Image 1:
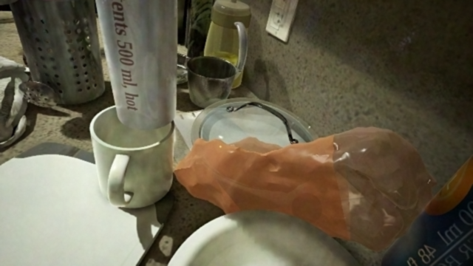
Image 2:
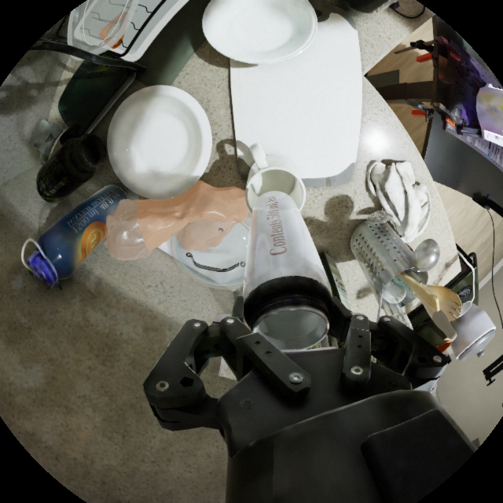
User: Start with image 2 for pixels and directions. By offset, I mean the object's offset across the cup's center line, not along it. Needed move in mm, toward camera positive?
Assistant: 24.7 mm
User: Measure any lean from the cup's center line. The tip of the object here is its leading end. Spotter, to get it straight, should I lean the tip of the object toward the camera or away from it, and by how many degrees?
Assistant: Toward the camera, 4°
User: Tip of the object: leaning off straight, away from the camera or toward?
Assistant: Away
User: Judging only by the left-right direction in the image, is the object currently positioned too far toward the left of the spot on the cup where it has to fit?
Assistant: Yes
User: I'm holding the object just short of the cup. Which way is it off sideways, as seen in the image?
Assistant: Left.
